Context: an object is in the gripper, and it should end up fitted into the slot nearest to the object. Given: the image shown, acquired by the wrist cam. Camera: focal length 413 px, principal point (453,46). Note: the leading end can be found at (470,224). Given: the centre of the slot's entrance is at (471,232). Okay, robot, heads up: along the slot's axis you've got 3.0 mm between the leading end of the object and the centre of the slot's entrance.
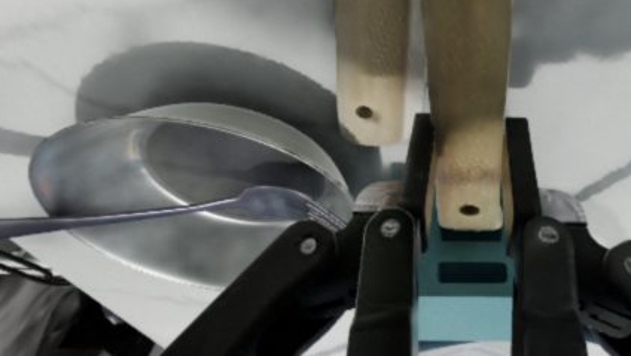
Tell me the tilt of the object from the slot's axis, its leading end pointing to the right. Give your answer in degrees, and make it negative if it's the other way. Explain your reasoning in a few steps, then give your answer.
Leading end at (470,224)
50 mm back along its center line: (470,157)
If it were straight, that would be at (470,149)
The difference has a component of 0.5 px to the left
At about 2.81 px/mm, that's 0.5 / 2.81 = 0.2 mm
Its tail end leans asin(0.2 / 50) = 0° that way
=> 0

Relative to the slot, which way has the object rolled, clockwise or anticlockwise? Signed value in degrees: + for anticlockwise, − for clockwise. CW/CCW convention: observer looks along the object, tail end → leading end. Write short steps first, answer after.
Across its leading end, its midline runs from (449,224) to (491,225)
Matched to the slot, that would run from (449,224) to (491,224)
So it's rolled about 2° clockwise
=> -2

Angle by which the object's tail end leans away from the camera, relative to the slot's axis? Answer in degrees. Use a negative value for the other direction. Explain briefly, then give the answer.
If it were straight, the object would be seen about 30° from end-on
It's seen about 26° from end-on
Its tail end leans 30 - 26 = 4° nearer to the camera, so its leading end points further from the camera
=> -4

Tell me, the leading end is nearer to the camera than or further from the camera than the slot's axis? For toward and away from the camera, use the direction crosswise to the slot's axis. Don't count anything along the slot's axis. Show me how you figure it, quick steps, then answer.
Leading end at (470,224), slot at (471,232)
Gap along the axis ≈ 3.0 mm
Pushed straight in, it lands at (470,228)
Its miss has a component of 3.7 px further from the camera
Scale that way ≈ 2.2 px/mm
Offset = 3.7 / 2.2 = 1.7 mm
=> further

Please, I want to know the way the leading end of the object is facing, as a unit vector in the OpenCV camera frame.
[0.03, 0.76, 0.65]

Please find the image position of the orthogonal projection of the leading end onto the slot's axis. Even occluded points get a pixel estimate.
(471,228)
